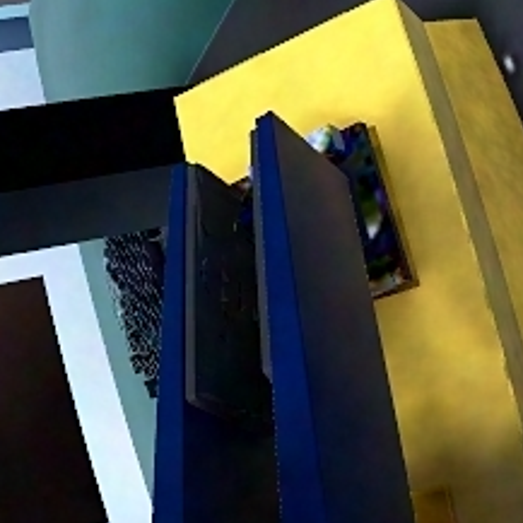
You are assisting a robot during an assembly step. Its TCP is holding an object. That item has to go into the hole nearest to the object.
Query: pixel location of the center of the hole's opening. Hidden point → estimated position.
(323, 229)
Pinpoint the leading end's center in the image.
(318, 230)
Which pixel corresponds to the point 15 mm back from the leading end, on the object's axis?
(283, 222)
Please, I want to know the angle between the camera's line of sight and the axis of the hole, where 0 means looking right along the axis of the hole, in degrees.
27
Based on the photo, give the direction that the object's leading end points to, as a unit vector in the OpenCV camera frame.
[0.55, 0.17, 0.82]
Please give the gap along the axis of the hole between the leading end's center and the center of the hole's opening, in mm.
1.7
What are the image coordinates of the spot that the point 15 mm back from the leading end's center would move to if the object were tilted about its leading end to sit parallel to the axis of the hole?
(286, 224)
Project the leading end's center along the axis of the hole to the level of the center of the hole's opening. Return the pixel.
(321, 230)
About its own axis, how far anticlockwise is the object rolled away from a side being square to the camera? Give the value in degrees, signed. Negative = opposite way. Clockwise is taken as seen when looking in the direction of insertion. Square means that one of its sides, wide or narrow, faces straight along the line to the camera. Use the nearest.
31
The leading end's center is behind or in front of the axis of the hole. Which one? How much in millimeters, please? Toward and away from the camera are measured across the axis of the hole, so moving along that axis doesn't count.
0.4 mm behind
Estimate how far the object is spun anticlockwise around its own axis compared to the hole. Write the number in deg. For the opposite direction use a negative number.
2
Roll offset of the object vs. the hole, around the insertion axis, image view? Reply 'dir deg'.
ccw 2
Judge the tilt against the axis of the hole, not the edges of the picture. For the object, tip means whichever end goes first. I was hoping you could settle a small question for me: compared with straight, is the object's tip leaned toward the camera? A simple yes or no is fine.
Yes
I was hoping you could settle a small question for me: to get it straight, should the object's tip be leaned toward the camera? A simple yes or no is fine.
No
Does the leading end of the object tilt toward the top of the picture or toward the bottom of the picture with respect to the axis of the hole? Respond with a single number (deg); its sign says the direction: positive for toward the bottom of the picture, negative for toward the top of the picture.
1
